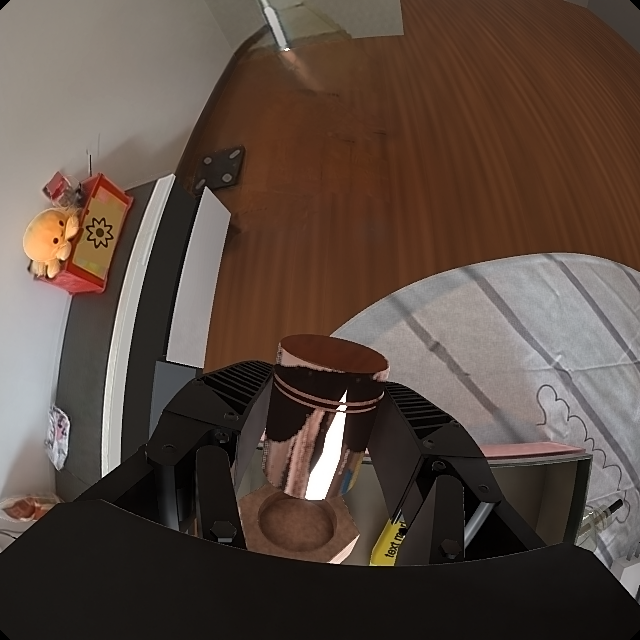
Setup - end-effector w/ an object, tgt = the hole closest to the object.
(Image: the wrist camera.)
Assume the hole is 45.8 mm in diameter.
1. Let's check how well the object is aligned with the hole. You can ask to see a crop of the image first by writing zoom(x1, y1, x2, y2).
zoom(110, 260, 490, 640)
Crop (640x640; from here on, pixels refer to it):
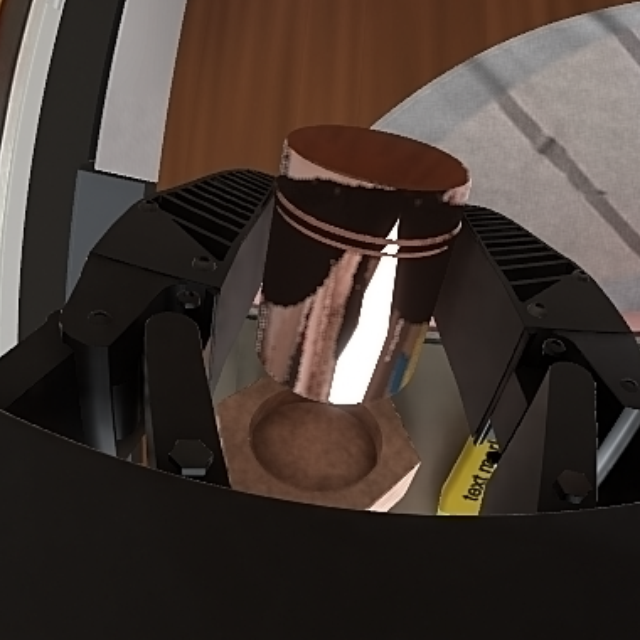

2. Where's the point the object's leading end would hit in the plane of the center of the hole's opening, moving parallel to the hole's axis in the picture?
[314, 452]

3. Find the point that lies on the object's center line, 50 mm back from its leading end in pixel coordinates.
[374, 180]

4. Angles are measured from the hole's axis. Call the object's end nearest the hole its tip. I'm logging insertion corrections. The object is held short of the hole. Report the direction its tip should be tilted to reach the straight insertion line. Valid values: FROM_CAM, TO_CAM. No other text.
FROM_CAM

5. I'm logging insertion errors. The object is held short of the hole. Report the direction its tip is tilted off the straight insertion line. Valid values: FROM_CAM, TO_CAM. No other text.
TO_CAM

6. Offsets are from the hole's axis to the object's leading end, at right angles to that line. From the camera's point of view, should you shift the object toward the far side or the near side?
The far side

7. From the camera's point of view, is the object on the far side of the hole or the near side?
The near side

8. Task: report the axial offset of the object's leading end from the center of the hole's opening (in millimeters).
53.2 mm

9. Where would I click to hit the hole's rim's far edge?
[325, 387]

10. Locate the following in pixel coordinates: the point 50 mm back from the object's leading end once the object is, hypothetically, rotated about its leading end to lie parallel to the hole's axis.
[364, 192]

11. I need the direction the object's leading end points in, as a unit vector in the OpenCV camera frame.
[-0.19, 0.96, 0.19]

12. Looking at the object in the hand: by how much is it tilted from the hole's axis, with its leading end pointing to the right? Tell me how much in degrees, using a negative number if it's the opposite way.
-2

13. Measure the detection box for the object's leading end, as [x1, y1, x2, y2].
[254, 306, 413, 407]

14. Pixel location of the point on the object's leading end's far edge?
[342, 309]

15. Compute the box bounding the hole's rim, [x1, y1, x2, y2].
[248, 386, 382, 491]

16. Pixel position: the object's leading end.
[334, 351]
